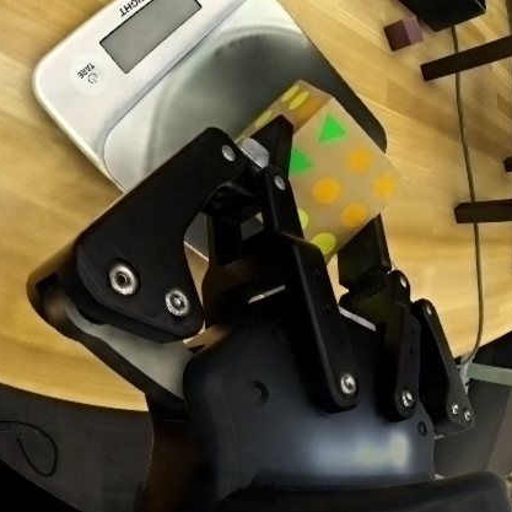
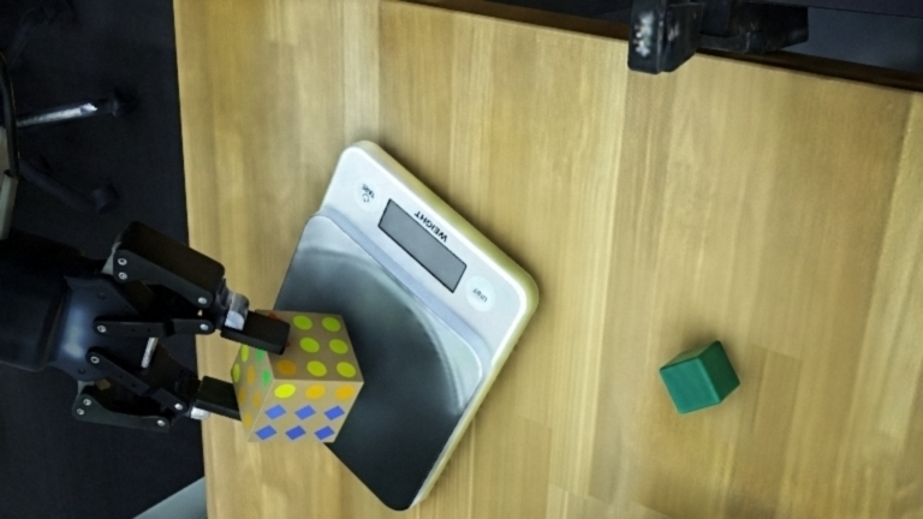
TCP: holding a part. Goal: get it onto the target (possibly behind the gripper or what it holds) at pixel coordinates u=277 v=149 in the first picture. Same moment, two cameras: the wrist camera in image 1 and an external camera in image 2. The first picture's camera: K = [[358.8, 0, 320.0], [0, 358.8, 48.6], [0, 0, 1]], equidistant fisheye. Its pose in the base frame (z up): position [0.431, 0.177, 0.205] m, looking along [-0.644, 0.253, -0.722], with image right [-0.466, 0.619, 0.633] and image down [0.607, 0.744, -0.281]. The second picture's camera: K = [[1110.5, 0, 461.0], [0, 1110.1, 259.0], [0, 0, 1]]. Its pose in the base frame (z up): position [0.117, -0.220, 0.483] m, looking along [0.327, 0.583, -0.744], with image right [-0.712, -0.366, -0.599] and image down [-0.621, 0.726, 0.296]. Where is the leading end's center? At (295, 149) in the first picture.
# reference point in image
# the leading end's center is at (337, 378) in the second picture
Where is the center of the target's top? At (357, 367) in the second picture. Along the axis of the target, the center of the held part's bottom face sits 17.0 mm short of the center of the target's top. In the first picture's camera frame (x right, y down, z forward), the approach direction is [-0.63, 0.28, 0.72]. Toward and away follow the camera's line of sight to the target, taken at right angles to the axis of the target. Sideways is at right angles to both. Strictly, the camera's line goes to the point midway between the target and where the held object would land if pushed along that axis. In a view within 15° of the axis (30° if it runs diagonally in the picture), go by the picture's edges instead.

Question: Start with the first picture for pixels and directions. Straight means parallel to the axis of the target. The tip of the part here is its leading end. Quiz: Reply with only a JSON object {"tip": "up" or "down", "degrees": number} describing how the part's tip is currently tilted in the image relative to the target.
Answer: {"tip": "up", "degrees": 19}
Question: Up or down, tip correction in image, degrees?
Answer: Down 19°
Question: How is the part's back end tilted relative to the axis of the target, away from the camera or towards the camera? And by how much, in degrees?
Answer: Towards, 24 degrees
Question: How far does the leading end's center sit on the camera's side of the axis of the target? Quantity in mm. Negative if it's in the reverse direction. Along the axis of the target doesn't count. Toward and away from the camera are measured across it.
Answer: -0.5
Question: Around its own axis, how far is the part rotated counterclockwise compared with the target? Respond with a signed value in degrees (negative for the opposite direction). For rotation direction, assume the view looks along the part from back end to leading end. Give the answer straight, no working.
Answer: 0
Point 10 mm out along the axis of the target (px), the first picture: (287, 148)
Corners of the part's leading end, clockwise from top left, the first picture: (223, 149), (299, 78), (361, 147), (292, 212)
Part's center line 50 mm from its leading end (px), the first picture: (322, 185)
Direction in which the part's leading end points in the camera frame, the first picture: [-0.29, -0.04, 0.96]
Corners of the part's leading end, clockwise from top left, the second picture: (341, 314), (364, 382), (333, 442), (313, 374)
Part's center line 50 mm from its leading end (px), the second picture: (259, 375)
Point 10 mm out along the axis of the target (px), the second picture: (346, 373)
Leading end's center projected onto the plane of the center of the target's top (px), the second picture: (356, 368)
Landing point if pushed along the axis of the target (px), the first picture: (278, 151)
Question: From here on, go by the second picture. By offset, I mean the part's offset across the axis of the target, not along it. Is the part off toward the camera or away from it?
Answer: away
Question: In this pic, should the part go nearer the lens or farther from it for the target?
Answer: Nearer
